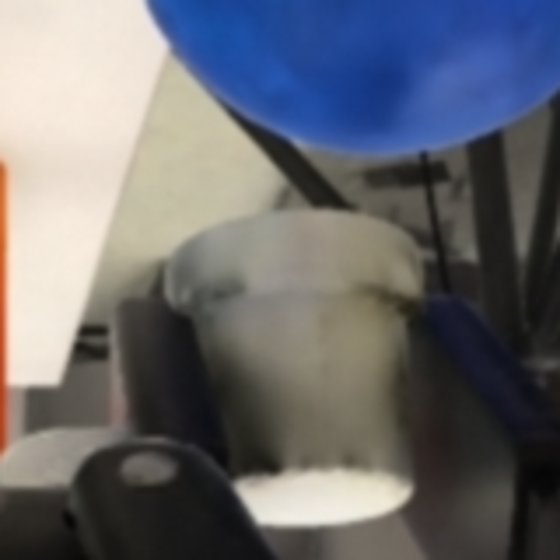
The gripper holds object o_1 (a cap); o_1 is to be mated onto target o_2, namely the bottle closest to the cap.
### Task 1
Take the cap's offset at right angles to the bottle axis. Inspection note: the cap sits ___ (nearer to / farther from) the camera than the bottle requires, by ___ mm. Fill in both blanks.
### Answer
Nearer to, 5.9 mm
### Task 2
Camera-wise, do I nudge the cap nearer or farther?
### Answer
farther
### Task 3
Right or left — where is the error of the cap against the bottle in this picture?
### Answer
Left
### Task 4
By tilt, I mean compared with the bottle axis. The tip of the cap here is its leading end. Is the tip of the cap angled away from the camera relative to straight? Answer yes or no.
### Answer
yes
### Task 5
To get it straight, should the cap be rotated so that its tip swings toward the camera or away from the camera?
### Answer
Toward the camera
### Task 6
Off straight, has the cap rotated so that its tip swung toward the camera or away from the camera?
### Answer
Away from the camera
